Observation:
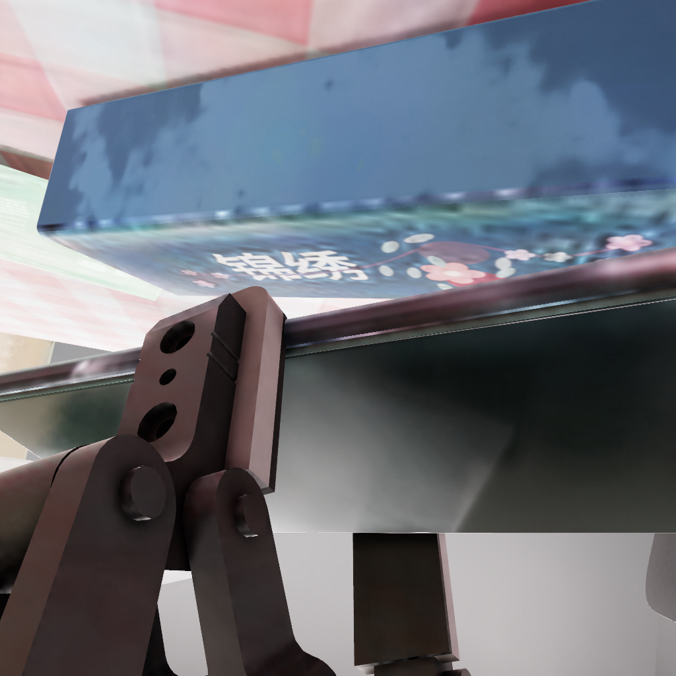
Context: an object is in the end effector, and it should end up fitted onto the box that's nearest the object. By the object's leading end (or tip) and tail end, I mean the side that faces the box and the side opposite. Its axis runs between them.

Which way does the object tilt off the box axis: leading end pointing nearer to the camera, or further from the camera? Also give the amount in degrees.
further, 26°

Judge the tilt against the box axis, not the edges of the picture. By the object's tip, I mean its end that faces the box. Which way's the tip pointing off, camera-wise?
Away from the camera.

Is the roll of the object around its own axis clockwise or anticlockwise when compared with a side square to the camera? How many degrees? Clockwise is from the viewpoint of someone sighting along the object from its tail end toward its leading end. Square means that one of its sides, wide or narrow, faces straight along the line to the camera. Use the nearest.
anticlockwise, 34°

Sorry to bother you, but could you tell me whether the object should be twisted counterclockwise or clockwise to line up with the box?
Clockwise

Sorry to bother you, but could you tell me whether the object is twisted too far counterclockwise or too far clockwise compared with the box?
Counterclockwise

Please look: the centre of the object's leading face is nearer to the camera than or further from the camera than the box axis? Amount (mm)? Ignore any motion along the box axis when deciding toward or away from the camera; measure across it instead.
nearer, 0.2 mm

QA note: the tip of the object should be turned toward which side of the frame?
Left

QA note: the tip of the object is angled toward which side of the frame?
Right

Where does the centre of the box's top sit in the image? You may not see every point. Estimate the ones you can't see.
(360, 266)

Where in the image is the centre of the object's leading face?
(332, 429)

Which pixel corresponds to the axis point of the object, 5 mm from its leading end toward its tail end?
(328, 449)

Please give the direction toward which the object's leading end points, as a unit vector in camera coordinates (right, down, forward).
[0.20, -0.77, 0.60]

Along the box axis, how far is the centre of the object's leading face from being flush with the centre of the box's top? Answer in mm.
37.4 mm

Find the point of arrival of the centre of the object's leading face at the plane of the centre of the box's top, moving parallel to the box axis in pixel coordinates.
(358, 266)
